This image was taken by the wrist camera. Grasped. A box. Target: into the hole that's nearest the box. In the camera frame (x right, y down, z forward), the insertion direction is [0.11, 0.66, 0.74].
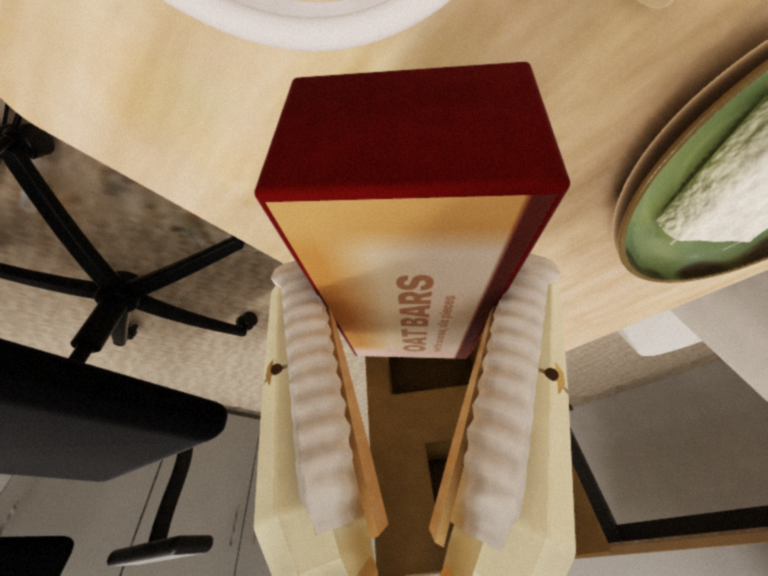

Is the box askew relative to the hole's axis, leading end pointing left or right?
Left
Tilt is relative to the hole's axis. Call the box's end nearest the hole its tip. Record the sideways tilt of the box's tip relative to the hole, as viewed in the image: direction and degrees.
Left, 2°
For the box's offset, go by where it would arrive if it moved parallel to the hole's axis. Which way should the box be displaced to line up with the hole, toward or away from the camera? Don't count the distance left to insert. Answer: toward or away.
toward
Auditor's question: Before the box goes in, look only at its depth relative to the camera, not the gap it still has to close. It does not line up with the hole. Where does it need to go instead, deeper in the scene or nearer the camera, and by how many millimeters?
Nearer the camera, 3.7 mm
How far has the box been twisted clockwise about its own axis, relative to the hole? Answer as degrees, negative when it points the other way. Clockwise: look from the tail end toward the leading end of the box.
9
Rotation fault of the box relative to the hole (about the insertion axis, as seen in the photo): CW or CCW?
CW
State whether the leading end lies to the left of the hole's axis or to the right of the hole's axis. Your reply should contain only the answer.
Left
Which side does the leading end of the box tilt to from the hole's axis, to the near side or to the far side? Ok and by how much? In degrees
13° to the far side
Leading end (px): [410, 321]
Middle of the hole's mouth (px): [434, 355]
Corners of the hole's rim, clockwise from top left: [383, 332], [473, 320], [494, 381], [390, 395]
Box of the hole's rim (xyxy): [383, 320, 494, 395]
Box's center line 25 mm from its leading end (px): [409, 302]
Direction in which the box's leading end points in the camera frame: [0.09, 0.47, 0.88]
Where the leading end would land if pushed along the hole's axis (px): [412, 349]
